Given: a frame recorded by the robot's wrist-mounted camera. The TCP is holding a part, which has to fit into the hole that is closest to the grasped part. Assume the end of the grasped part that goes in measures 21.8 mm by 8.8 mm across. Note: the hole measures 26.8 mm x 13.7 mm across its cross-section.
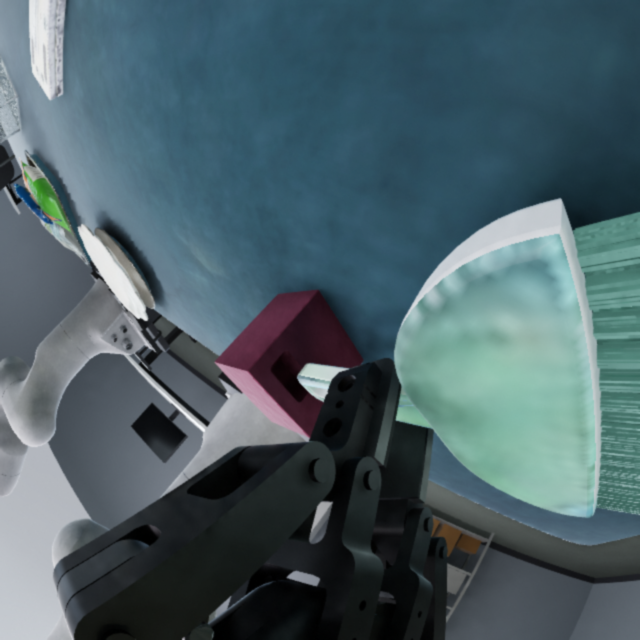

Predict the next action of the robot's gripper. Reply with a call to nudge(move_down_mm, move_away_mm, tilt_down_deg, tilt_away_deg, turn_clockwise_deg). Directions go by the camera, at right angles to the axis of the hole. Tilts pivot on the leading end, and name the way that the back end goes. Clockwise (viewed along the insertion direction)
nudge(-0.5, -6.5, 0, 6, 3)

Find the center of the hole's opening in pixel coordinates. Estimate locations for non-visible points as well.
[293, 377]

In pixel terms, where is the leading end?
[309, 381]

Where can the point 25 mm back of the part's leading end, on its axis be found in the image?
[341, 388]

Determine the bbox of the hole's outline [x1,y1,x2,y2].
[269, 348, 314, 404]

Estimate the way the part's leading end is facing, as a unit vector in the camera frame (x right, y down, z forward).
[-0.59, 0.03, 0.81]

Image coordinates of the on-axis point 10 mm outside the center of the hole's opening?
[305, 379]

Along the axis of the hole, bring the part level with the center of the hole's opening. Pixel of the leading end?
[302, 380]

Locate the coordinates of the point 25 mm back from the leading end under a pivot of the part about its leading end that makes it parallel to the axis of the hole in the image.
[345, 389]
